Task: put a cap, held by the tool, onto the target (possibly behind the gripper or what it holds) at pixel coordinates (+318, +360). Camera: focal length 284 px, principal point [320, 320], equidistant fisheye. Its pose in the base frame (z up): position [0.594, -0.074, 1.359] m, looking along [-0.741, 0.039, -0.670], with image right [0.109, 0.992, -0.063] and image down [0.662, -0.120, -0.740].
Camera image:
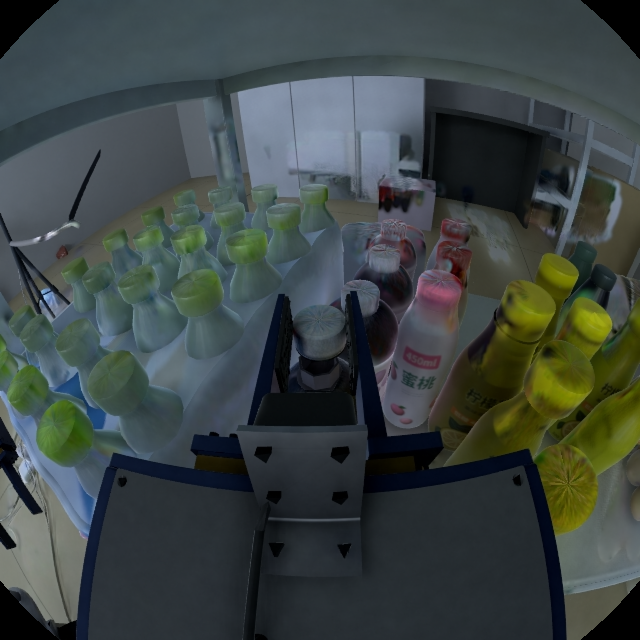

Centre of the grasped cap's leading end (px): [320, 342]
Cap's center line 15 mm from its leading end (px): [318, 324]
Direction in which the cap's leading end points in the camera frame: [0.07, 0.74, 0.67]
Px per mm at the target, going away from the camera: 1.2
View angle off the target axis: 40°
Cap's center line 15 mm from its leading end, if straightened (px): [319, 324]
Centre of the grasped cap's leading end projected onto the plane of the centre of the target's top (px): [321, 354]
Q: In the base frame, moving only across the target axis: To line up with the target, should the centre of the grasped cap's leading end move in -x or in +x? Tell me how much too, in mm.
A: +x, 4.7 mm
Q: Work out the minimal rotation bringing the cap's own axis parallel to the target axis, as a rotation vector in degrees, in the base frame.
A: [0, 0, 0]
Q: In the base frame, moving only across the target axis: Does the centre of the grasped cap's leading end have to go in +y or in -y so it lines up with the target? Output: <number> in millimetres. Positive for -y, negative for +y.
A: +2.7
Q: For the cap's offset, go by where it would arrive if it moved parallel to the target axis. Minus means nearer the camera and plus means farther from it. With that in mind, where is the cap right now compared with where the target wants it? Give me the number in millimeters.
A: +4.8 mm
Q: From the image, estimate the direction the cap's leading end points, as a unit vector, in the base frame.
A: [0.00, 0.00, -1.00]
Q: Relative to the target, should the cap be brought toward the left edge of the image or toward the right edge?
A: It should be brought toward the left edge.
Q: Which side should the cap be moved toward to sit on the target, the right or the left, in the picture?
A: left
